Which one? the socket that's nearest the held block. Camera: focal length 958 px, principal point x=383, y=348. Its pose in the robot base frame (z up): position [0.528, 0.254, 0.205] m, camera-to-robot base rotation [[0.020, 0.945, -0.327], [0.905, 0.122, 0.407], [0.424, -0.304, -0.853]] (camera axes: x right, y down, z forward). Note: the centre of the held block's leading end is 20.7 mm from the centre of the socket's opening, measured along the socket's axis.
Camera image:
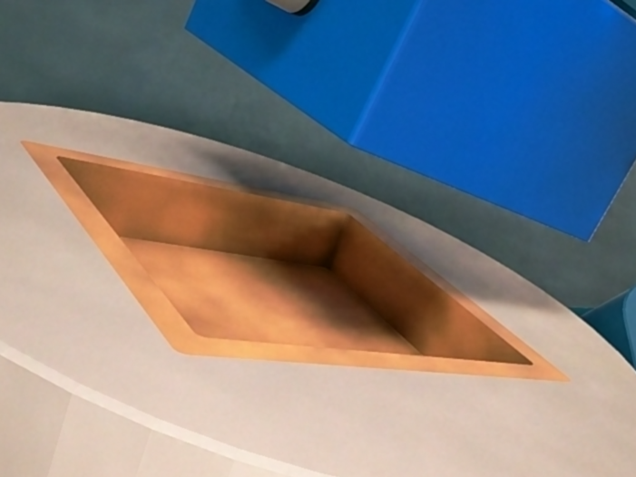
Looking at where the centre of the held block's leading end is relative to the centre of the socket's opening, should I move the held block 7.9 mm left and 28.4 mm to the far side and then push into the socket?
No. That move goes the wrong way. Tilt the held block's rear end 5 degrees left and 4 degrees to the near side, pivoting on its leading end. Shift the held block 7.9 mm left and 28.4 mm to the near side. Then push it straight in.
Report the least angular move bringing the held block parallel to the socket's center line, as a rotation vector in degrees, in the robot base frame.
[5, 2, 4]
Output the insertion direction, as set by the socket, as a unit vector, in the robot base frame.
[0.69, -0.08, -0.72]
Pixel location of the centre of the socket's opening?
x=292, y=259
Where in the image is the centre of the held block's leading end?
x=386, y=135
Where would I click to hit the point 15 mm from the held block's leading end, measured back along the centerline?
x=422, y=62
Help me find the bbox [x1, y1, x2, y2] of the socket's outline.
[54, 155, 536, 365]
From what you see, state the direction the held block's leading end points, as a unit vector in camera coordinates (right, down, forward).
[-0.45, 0.85, 0.28]
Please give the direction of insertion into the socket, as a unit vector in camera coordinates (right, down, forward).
[-0.36, 0.86, 0.35]
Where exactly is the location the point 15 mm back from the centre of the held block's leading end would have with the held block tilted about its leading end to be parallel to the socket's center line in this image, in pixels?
x=416, y=59
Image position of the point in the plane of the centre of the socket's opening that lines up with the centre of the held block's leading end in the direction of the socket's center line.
x=348, y=234
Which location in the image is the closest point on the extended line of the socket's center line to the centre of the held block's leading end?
x=334, y=144
